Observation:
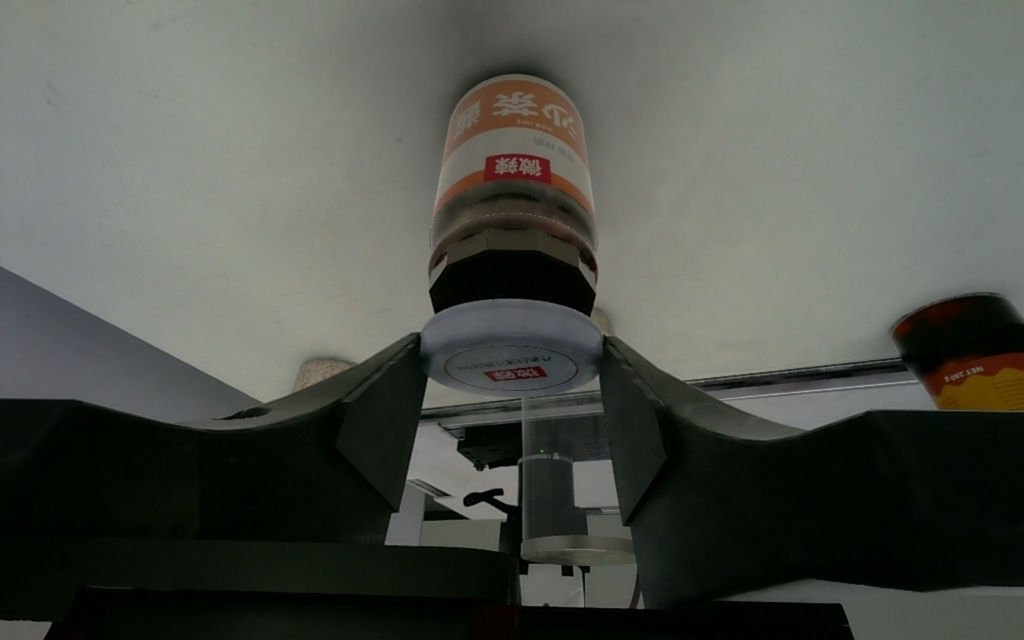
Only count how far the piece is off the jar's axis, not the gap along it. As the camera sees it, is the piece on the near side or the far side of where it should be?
the far side

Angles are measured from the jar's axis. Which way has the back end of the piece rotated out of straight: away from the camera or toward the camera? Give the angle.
Away from the camera, 8°
